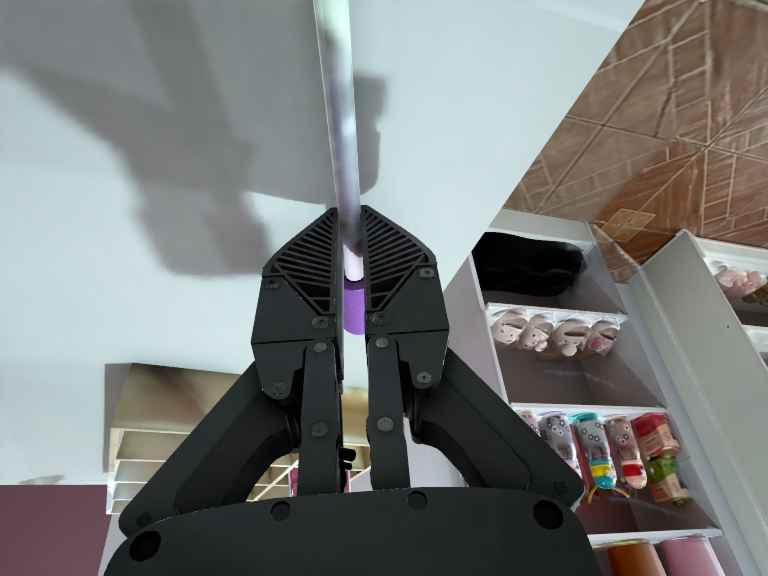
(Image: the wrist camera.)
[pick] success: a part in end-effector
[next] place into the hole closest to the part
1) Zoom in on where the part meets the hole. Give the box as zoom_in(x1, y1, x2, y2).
zoom_in(290, 240, 390, 340)
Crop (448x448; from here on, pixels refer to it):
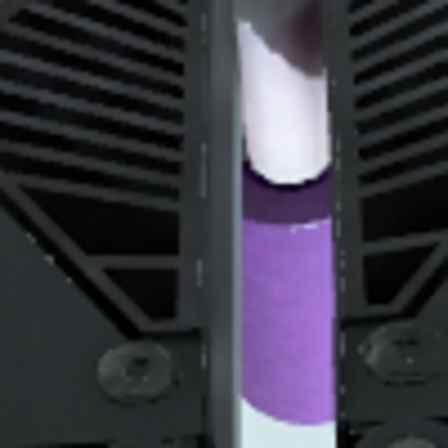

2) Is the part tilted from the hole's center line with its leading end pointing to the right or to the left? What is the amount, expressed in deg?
1° left
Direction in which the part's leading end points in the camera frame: [0.00, 0.57, 0.82]

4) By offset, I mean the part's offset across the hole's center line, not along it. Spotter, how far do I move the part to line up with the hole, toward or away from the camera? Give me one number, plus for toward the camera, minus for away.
-2.6 mm
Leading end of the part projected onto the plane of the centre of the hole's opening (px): (292, 164)

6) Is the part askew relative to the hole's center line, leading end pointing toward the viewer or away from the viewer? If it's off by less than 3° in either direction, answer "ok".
ok
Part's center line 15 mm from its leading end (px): (283, 70)
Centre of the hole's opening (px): (290, 144)
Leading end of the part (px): (291, 160)
